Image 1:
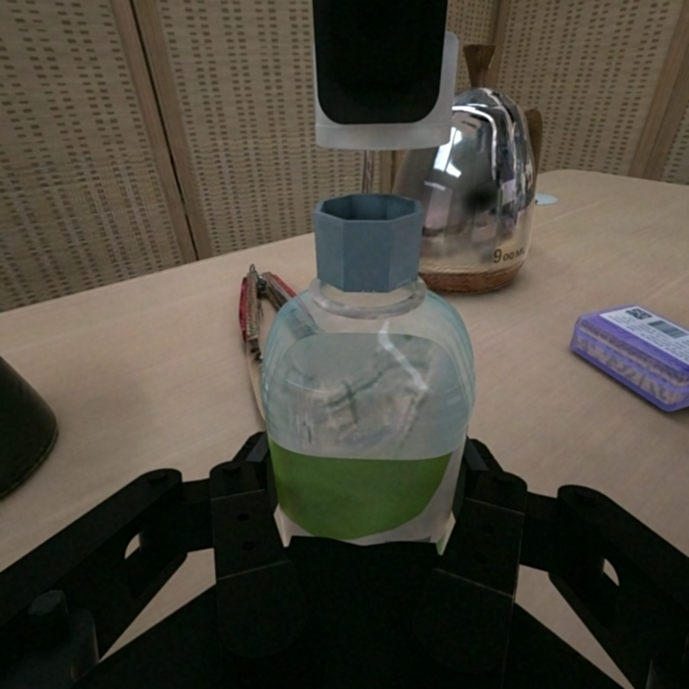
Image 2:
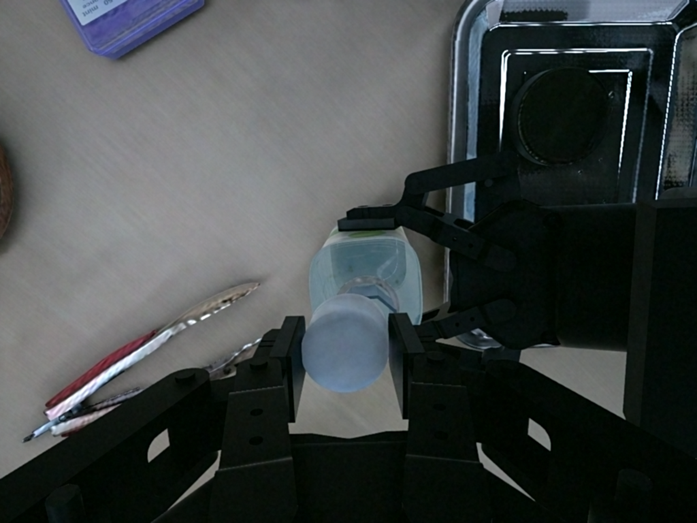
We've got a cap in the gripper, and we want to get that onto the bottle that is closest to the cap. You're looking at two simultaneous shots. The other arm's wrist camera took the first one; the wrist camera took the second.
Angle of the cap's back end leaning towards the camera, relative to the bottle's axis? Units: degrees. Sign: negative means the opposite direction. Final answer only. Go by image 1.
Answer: -2

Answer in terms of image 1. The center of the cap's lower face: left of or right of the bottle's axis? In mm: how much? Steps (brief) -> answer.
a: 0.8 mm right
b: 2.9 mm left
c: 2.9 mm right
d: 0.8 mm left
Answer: Leading end at (382, 142), bottle at (368, 206)
Gap along the axis ≈ 12.6 mm
Pushed straight on, it lands at (380, 196)
Its miss has a component of 11.5 px right
Scale that way ≈ 3.98 px/mm
Offset = 11.5 / 3.98 = 2.9 mm
=> c

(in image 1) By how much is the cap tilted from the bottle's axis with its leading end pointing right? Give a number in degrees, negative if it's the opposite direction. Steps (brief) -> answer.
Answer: Leading end at (382, 142)
10 mm back along its center line: (383, 93)
If it were straight, that would be at (384, 93)
The difference has a component of 0.1 px left
At about 4.41 px/mm, that's 0.1 / 4.41 = 0.0 mm
Its back end leans asin(0.0 / 10) = 0° that way
=> 0

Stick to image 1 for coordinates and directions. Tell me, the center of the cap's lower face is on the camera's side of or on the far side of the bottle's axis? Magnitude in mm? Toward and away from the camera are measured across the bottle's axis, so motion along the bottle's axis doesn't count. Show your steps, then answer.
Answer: Image 1: leading end at (382, 142), bottle at (368, 206)
Image 2: leading end at (348, 331), bottle at (368, 324)
Let g be the gap along the axis, d the offset away from image 1's camera, and s the offset to the right in image 1
s ≈ 2.9 mm
In image 1 it looks 14.5 mm out along the axis: 0.97 g + 0.26 d = 14.5
In image 2 it looks -8.2 mm across the axis (right is positive): -0.99 d + 0.15 s = -8.2
Solving: g = 12.6 mm, d = 8.7 mm
=> Far side, 8.7 mm
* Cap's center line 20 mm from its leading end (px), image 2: (349, 353)
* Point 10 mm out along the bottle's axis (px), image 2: (370, 333)
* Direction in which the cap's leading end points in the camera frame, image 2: [-0.01, -0.22, 0.97]
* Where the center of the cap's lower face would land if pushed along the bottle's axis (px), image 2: (347, 320)
